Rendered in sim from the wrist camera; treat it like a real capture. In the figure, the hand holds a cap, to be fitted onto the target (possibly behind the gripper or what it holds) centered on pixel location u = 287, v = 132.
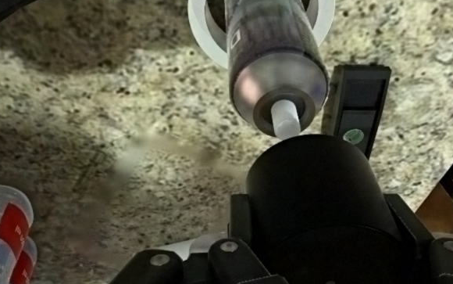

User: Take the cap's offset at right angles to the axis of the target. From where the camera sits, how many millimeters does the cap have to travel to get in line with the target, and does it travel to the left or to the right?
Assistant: 4 mm, to the left

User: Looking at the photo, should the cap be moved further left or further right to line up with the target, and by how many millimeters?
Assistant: Further left, 4 mm

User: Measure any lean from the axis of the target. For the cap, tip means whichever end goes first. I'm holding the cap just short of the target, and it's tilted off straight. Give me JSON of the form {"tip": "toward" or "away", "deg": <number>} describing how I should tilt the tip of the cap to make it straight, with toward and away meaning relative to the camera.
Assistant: {"tip": "toward", "deg": 7}

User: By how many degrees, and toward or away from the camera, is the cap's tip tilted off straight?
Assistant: 7 degrees, away from the camera.

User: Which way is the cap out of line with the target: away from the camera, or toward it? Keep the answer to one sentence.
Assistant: It is out of line away from the camera.
